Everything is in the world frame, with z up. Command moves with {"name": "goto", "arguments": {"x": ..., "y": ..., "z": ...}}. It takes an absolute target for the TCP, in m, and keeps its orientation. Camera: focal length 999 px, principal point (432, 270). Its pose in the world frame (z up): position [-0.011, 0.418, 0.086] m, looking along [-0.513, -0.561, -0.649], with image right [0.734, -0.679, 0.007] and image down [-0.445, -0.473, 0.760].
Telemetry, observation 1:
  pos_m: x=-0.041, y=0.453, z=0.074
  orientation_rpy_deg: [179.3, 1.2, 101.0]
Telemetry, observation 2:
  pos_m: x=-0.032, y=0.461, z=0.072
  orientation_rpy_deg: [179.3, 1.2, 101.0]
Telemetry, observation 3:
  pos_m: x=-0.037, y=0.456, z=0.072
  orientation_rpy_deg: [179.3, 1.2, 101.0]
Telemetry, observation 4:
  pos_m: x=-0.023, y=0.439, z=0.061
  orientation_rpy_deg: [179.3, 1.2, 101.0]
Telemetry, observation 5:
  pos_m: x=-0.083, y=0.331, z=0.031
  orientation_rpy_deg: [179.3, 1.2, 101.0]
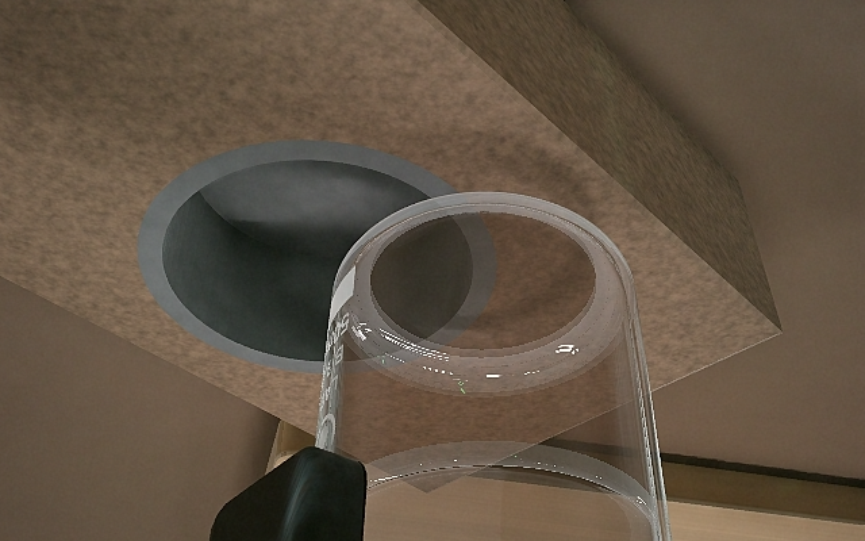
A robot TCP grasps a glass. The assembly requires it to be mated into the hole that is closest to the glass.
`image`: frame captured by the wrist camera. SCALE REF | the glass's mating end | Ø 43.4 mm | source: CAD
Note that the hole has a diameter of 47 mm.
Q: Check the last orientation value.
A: [179.3, 1.2, 101.0]
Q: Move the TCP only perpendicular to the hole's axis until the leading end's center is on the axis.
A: {"name": "goto", "arguments": {"x": -0.103, "y": 0.345, "z": 0.031}}
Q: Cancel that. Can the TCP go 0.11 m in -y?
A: {"name": "goto", "arguments": {"x": -0.083, "y": 0.221, "z": 0.031}}
